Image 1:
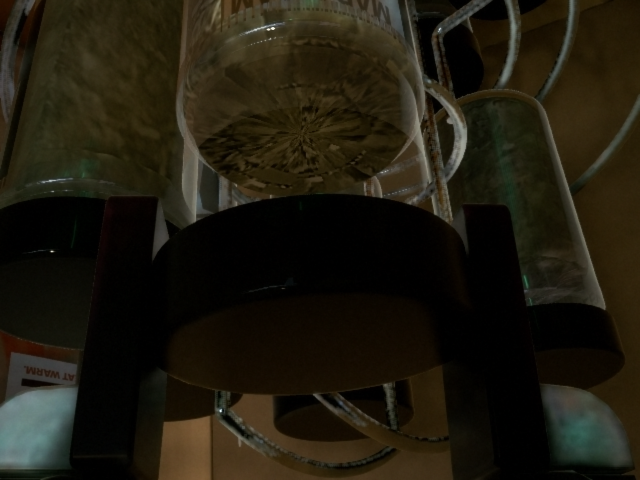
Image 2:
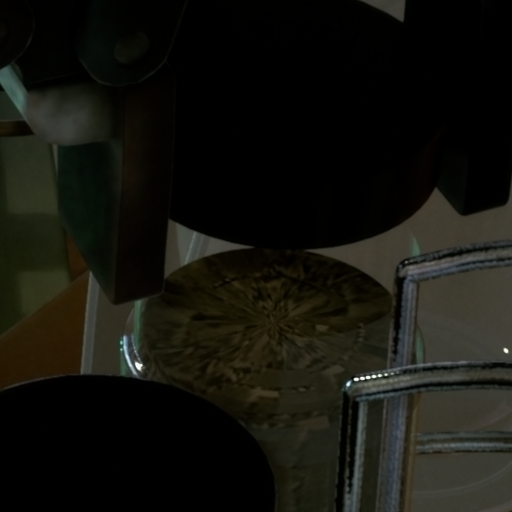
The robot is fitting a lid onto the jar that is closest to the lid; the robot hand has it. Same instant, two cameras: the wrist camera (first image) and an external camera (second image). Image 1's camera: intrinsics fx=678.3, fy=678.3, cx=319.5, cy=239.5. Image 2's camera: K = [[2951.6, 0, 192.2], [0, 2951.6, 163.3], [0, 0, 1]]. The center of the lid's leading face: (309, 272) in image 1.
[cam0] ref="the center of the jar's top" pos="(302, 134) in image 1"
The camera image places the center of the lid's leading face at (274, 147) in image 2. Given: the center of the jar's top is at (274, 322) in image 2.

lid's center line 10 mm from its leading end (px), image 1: (314, 337)
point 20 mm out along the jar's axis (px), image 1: (308, 232)
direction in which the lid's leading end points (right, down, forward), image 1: [-0.07, -0.89, 0.46]
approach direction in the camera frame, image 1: [-0.06, -0.85, 0.52]
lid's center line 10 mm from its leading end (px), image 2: (281, 87)
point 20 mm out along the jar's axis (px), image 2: (280, 204)
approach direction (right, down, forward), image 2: [-0.03, 0.83, 0.55]
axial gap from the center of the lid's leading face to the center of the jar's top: 28.2 mm
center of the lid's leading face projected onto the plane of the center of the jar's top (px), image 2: (265, 315)
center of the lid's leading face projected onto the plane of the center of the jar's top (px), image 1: (300, 126)
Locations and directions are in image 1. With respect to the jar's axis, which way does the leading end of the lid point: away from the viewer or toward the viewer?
toward
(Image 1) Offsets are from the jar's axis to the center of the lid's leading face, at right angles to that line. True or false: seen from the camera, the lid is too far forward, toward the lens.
True
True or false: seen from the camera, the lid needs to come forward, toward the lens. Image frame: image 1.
False
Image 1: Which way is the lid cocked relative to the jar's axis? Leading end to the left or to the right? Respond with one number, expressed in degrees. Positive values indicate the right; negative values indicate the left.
-1
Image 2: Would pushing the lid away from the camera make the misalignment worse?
Yes
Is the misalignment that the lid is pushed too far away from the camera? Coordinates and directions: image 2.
Yes
